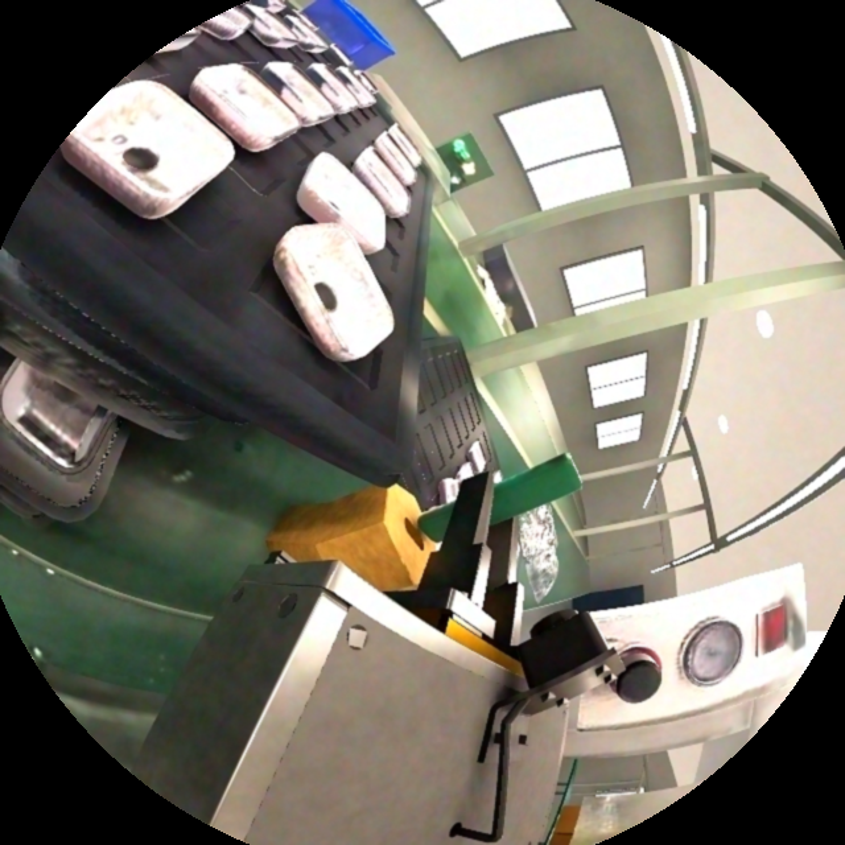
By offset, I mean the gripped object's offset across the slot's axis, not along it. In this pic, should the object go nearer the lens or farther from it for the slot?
Nearer

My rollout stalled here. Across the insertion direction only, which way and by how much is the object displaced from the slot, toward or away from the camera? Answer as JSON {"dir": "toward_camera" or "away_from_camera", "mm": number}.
{"dir": "away_from_camera", "mm": 10.8}

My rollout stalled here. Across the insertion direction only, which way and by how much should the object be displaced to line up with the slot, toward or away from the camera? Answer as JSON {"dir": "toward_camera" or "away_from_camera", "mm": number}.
{"dir": "toward_camera", "mm": 10.8}

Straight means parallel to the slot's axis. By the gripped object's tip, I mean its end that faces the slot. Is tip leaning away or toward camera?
away

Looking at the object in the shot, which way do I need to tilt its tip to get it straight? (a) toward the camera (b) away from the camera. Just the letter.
a

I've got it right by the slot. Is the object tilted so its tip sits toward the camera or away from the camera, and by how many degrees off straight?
Tip away from the camera, 14°
